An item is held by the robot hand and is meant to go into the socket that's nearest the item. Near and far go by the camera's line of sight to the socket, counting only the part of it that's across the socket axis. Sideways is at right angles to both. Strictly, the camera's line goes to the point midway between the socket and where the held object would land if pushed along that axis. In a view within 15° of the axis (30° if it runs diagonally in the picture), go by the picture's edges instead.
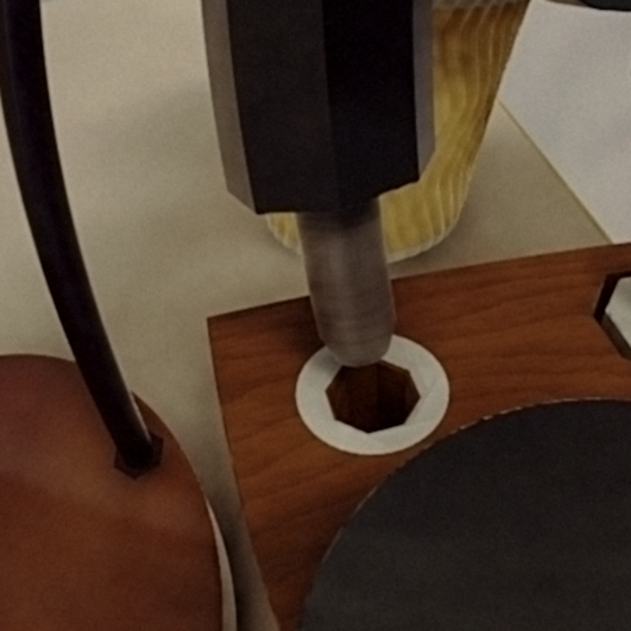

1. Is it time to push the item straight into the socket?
No. Tilt the item's back end 9° right and 11° toward the camera, pivoting on its lower end. Shift the item 1.2 mm right and 3.1 mm toward the camera. Then slide it straight in.
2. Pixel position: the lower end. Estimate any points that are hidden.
[362, 350]
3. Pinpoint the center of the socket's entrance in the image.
[372, 389]
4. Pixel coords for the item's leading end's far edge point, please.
[363, 332]
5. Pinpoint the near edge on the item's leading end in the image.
[361, 370]
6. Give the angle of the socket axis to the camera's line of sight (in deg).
40°
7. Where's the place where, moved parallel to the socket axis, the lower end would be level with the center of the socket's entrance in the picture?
[363, 371]
